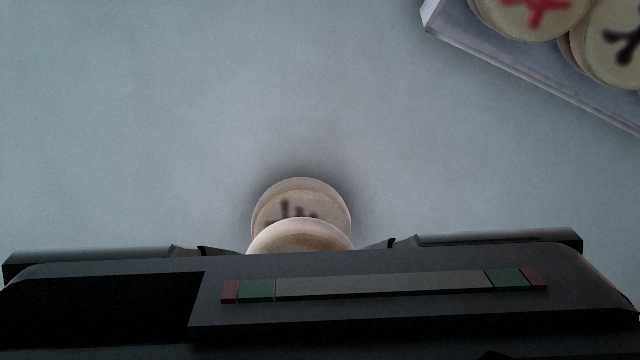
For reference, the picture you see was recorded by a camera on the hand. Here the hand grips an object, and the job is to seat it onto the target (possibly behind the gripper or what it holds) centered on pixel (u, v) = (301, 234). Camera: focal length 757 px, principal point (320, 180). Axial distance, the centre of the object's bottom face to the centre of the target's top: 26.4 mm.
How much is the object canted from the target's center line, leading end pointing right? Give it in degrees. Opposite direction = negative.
0

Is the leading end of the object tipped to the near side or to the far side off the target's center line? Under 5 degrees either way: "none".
none

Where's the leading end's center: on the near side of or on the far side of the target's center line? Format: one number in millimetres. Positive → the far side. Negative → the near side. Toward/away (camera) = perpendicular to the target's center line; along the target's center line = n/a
-3.9

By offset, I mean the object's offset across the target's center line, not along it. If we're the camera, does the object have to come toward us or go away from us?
away from us
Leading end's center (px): (301, 267)
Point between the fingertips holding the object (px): (301, 284)
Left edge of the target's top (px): (252, 237)
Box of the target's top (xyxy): [252, 189, 350, 278]
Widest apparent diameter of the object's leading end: 114 px
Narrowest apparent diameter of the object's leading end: 103 px
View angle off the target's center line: 25 degrees
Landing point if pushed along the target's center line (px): (299, 221)
